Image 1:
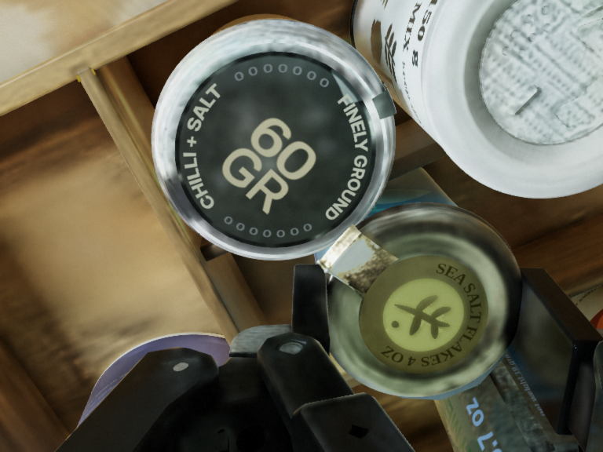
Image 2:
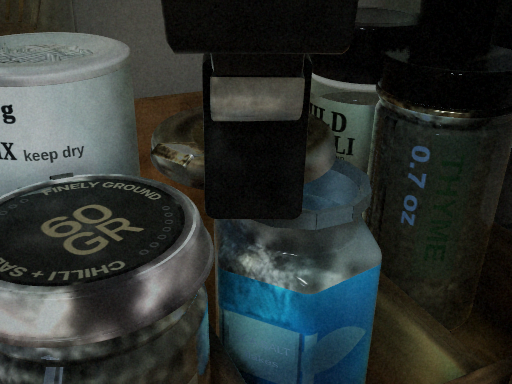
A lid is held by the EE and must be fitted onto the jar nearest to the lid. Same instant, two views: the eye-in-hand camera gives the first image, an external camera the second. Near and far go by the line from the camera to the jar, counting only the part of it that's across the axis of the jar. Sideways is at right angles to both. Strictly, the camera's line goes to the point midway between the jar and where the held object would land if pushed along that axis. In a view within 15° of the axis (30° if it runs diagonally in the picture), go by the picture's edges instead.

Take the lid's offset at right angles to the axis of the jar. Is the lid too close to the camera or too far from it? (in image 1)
Too close
